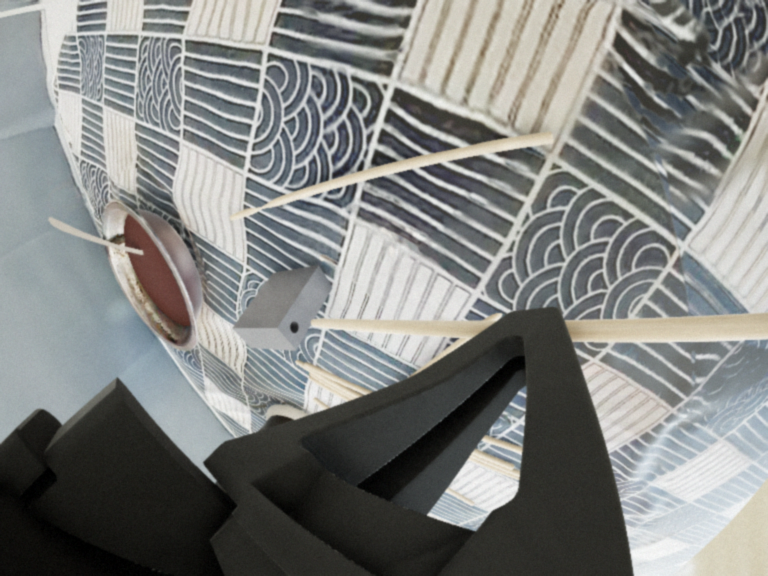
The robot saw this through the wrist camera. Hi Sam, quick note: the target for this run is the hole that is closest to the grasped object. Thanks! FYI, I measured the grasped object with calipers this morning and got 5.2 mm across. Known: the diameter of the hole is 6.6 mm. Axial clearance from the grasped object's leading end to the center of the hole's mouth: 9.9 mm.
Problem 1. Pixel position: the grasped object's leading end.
[313, 322]

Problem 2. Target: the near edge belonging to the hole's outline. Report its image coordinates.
[290, 327]

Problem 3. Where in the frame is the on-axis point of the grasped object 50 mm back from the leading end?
[366, 325]

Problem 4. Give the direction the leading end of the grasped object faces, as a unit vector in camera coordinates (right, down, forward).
[-0.61, 0.06, 0.79]

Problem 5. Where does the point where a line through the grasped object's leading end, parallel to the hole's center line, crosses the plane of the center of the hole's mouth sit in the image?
[300, 323]

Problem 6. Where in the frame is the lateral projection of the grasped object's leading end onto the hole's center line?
[307, 327]

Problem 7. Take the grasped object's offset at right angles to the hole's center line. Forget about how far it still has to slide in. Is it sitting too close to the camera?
No

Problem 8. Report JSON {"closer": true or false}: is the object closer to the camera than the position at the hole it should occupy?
{"closer": false}

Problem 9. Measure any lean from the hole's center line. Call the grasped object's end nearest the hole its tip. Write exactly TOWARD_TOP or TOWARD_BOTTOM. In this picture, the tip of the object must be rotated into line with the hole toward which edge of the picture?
TOWARD_BOTTOM

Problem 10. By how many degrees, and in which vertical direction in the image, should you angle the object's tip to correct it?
2° down

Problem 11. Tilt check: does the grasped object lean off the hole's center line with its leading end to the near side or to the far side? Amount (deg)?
far side, 22°
